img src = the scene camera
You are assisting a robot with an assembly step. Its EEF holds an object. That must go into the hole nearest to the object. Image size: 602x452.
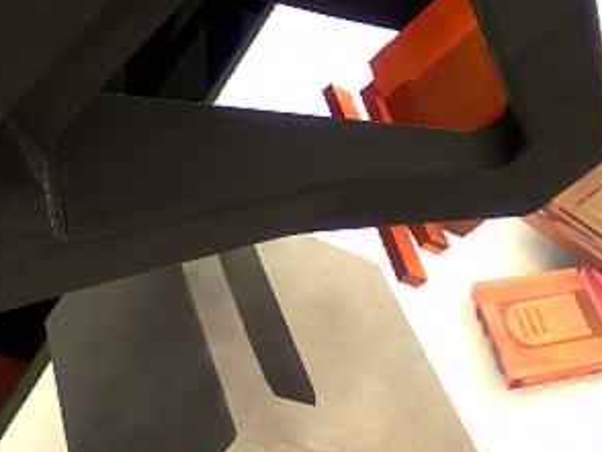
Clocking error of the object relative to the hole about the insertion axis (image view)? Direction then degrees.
CCW 8 deg
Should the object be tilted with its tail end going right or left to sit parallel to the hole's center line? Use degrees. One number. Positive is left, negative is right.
10
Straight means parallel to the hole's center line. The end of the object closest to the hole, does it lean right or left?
It leans left.
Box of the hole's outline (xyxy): [210, 223, 316, 403]
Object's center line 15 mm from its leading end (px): (451,114)
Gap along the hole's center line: 23.5 mm
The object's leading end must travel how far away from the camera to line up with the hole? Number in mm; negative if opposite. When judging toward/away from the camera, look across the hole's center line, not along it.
-1.1
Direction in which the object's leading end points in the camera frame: [-0.74, 0.54, 0.40]
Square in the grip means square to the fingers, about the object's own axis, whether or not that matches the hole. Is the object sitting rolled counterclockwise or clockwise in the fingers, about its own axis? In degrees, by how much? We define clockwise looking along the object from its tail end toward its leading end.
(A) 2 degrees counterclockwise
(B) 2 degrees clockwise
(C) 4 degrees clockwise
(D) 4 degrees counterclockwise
A
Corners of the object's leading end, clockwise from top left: (321,90), (341,101), (417,288), (397,281)
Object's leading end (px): (367,185)
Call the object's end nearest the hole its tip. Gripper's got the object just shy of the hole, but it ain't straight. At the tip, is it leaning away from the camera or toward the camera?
Away
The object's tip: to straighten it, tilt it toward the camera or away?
Toward, by 6°.
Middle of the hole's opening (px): (259,307)
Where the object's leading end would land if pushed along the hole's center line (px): (267,309)
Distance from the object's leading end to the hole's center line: 1.6 mm
